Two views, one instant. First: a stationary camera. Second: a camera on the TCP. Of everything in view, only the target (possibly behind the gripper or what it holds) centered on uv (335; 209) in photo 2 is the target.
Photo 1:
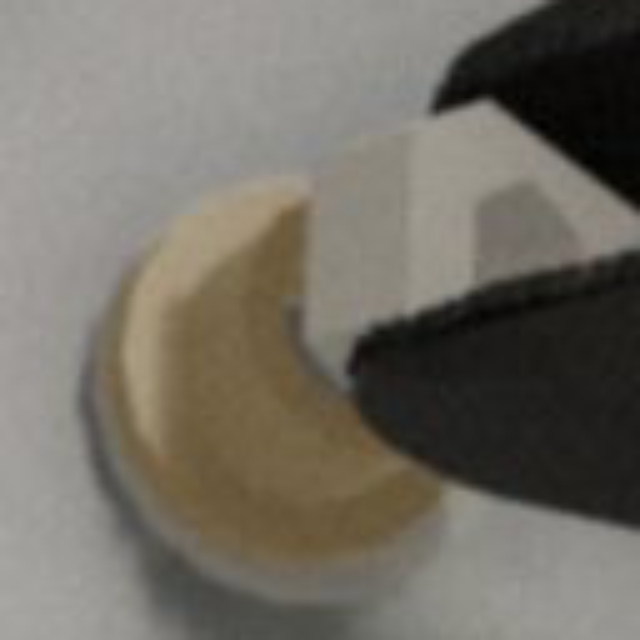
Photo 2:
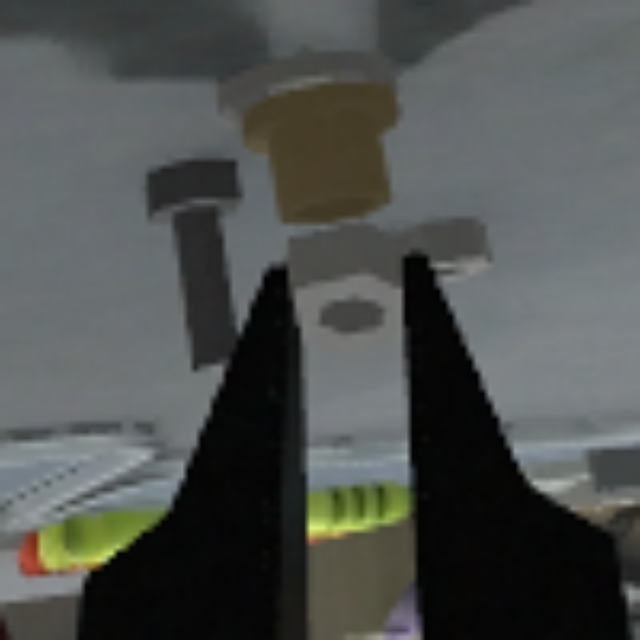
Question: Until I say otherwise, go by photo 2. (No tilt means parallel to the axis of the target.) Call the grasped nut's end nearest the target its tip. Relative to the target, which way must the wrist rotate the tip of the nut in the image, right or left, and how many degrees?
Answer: Left, 7 degrees

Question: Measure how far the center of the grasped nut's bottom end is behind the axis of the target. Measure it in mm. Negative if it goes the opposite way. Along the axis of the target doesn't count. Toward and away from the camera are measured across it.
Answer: 0.0

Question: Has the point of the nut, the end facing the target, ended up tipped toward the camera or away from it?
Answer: Away from it
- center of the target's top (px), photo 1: (375, 317)
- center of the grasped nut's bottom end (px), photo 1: (425, 290)
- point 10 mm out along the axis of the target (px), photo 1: (487, 239)
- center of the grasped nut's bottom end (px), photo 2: (349, 263)
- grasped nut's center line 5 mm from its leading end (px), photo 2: (351, 316)
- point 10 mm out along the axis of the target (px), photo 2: (356, 326)
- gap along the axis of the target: 4.8 mm
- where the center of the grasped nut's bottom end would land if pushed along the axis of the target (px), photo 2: (339, 208)
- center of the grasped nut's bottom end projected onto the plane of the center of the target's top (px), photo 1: (373, 326)
